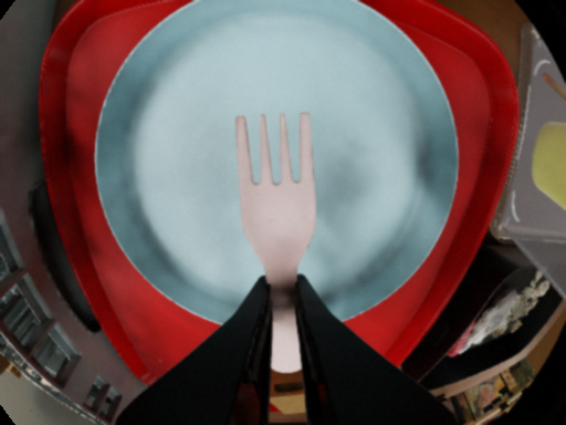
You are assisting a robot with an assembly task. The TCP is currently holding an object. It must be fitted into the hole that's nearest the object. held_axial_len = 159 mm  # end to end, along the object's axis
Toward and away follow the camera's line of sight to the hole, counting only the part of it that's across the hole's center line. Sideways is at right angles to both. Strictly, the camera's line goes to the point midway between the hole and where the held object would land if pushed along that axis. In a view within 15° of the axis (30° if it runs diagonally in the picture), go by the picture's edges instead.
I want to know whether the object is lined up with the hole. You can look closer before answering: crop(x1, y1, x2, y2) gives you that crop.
crop(200, 280, 340, 420)
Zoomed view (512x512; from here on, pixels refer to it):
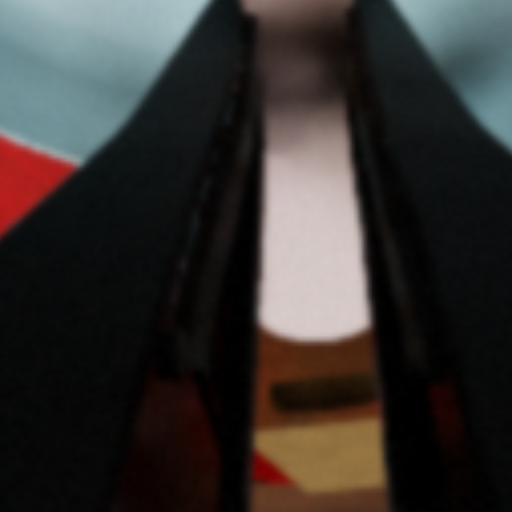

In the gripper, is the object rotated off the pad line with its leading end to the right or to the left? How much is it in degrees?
0°

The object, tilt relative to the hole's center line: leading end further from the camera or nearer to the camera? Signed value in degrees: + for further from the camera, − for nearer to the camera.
11

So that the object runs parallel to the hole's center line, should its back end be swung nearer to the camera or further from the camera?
Further

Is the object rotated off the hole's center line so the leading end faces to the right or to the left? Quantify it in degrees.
Left, 11°

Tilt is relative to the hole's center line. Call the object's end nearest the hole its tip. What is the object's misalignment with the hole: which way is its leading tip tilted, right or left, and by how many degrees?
Left, 11 degrees
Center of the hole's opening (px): [326, 393]
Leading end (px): [319, 334]
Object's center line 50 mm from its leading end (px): [311, 210]
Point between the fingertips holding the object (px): [301, 26]
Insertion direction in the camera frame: [0.29, 0.87, 0.41]
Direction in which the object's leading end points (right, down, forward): [0.04, 0.87, 0.49]
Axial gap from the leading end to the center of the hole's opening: 23.1 mm
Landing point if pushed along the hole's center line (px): [349, 376]
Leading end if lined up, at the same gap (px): [293, 352]
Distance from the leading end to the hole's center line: 6.2 mm
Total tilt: 15°
